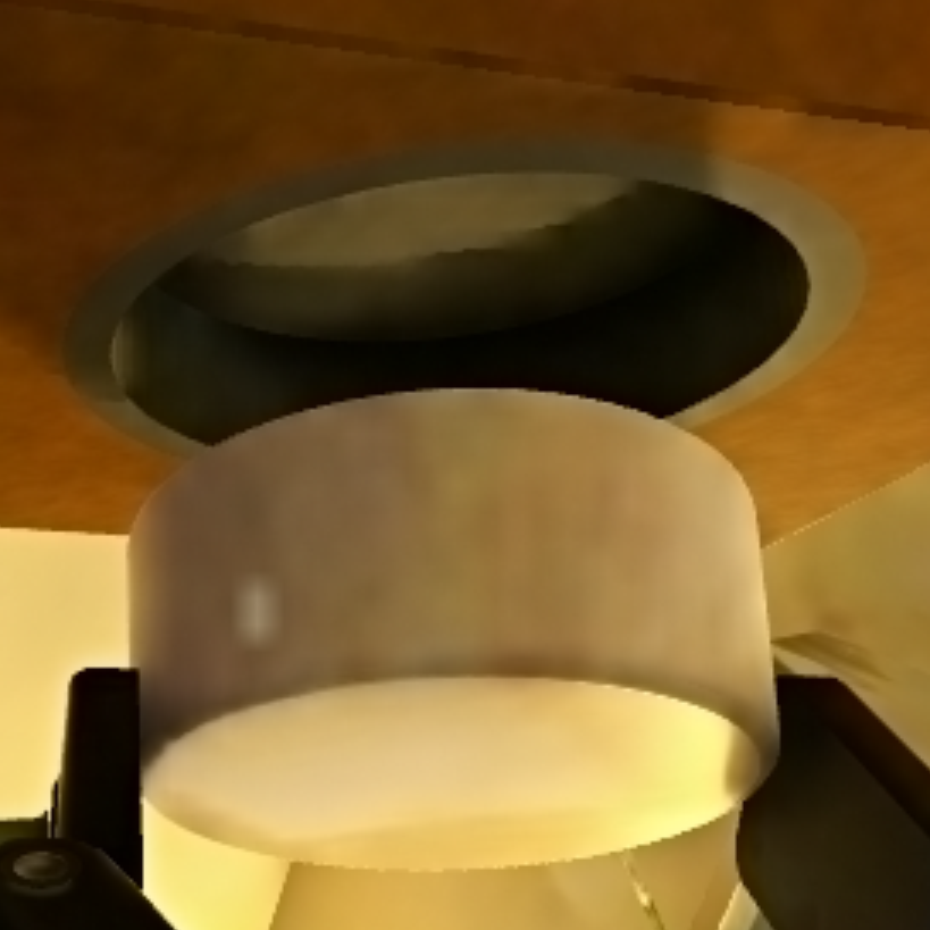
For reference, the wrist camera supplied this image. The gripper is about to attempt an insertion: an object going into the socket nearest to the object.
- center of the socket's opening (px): (447, 349)
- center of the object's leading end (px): (430, 541)
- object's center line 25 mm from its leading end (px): (443, 774)
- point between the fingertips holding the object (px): (435, 742)
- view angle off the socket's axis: 66°
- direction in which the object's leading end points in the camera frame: [0.02, -0.92, 0.39]
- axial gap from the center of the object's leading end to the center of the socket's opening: 15.5 mm
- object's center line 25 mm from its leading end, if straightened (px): (446, 783)
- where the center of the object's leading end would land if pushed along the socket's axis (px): (420, 400)
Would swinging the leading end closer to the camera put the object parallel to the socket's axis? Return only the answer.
yes
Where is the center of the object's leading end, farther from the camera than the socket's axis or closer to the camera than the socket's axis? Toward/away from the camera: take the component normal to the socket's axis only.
farther
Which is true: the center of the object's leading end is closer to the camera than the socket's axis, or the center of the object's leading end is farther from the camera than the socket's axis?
farther
